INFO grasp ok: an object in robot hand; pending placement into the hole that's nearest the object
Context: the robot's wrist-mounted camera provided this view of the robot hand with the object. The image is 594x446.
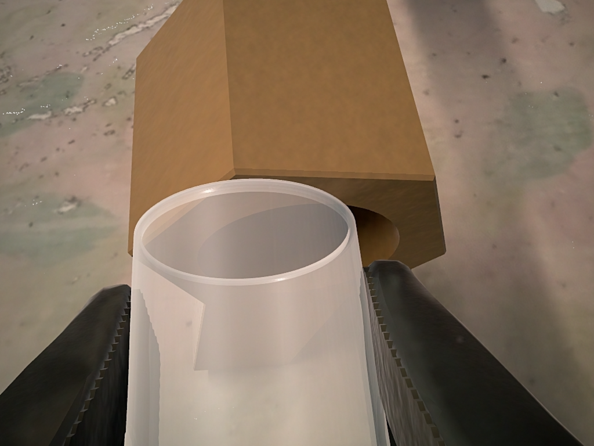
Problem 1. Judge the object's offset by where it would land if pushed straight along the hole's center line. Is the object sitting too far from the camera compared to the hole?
No
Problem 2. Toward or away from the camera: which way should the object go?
Away from the camera
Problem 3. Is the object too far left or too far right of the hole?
left
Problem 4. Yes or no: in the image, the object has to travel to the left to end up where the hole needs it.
No
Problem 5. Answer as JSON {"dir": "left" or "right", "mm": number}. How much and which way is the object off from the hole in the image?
{"dir": "left", "mm": 7}
